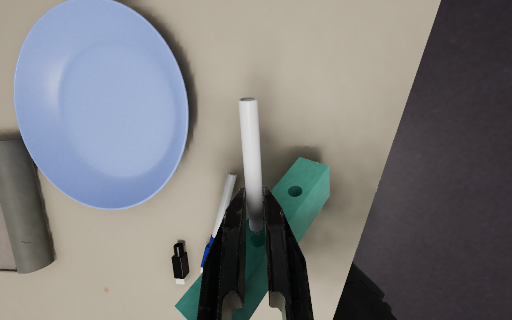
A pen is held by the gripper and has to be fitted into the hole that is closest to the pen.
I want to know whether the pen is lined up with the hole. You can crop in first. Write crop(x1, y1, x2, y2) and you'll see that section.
crop(200, 160, 300, 260)
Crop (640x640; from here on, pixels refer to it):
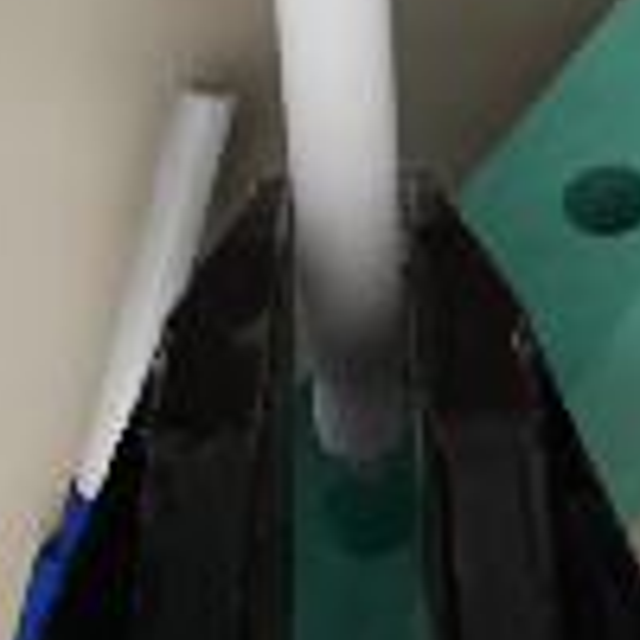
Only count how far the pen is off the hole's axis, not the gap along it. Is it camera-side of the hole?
No.
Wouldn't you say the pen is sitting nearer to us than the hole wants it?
No
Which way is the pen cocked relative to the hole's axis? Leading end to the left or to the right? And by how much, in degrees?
Left, 12.3 degrees
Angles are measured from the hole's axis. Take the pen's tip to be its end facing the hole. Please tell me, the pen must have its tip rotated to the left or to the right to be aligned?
To the right.
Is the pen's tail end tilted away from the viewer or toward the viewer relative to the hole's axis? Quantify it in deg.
Away, 10.9 degrees
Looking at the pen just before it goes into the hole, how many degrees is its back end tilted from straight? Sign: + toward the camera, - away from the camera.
-10.9°
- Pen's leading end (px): (365, 476)
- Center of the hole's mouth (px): (372, 509)
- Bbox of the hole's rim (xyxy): [320, 462, 424, 559]
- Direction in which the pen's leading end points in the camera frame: [0.05, 0.89, 0.45]
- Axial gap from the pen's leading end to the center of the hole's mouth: 2.0 mm
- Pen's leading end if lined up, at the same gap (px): (367, 497)
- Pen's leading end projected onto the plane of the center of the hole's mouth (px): (369, 488)
